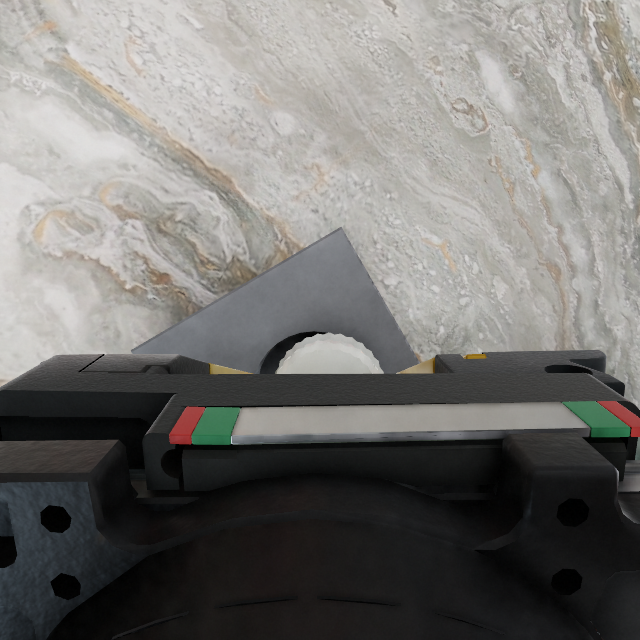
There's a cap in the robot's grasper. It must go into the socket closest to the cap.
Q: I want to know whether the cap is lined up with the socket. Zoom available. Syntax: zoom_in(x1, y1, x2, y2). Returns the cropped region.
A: zoom_in(150, 200, 460, 510)
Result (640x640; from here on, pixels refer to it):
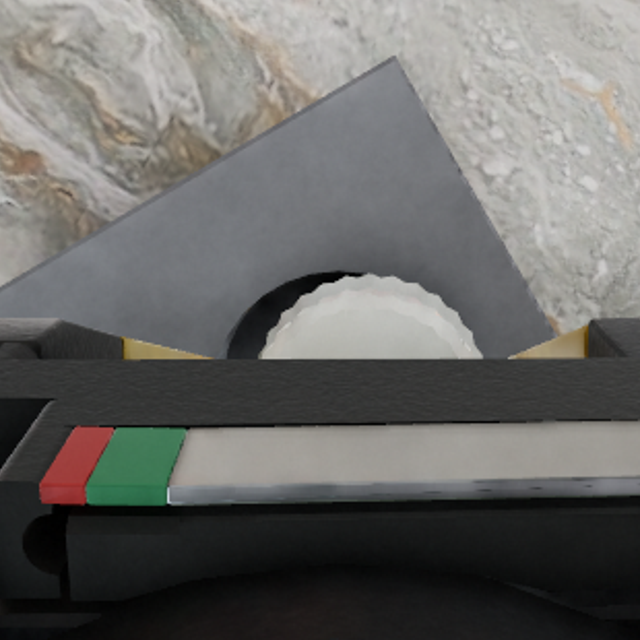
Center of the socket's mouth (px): [338, 399]
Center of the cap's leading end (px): [370, 389]
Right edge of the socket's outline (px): [467, 399]
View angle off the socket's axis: 10.6°
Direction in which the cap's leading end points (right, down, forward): [0.03, -0.02, 1.00]

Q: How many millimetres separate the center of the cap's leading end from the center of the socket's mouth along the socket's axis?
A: Can't tell exactly from nearly end-on: roughly 0 to 5 mm. A look from the side would help.
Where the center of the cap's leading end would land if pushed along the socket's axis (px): [370, 388]
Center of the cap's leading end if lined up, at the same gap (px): [338, 400]

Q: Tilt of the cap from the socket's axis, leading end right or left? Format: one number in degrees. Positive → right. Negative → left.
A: 1.0

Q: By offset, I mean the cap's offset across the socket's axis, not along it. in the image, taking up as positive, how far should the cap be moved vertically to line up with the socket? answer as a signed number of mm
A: -1.5 mm

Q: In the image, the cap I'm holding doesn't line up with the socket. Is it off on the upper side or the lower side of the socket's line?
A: upper

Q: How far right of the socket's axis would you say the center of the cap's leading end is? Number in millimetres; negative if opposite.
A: 4.5

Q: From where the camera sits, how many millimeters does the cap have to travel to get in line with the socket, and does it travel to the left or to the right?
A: 4.5 mm, to the left
